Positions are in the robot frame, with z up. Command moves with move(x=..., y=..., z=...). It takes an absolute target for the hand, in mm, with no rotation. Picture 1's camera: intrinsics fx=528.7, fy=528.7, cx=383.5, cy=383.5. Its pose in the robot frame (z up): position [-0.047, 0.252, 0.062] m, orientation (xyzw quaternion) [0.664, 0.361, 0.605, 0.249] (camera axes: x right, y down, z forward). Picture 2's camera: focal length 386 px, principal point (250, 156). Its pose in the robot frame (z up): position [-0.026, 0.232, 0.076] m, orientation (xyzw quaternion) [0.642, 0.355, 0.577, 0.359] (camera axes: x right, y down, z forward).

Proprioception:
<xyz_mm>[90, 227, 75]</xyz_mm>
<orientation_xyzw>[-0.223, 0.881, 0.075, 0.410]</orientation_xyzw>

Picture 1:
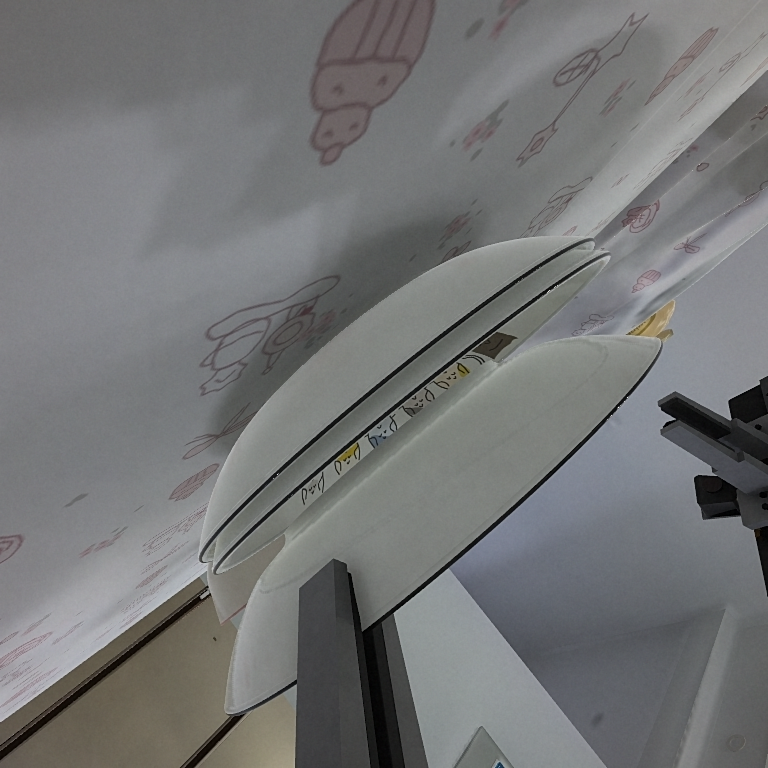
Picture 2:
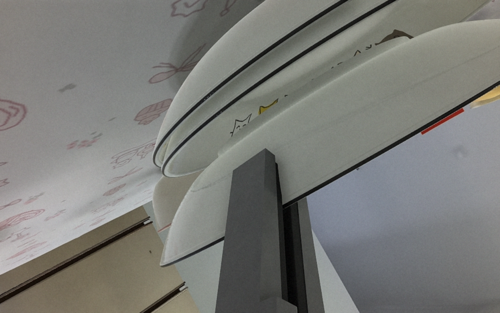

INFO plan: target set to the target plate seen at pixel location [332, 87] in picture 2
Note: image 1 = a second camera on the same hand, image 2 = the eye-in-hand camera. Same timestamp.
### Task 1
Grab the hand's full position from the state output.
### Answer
[90, 227, 75]
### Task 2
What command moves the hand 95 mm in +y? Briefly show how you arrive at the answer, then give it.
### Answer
Now at [90, 227, 75]
Move by [0, 95, 0]
x: 90 + 0 = 90
y: 227 + 95 = 322
z: 75 + 0 = 75
=> move(x=90, y=322, z=75)
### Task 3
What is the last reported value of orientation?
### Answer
[-0.223, 0.881, 0.075, 0.410]
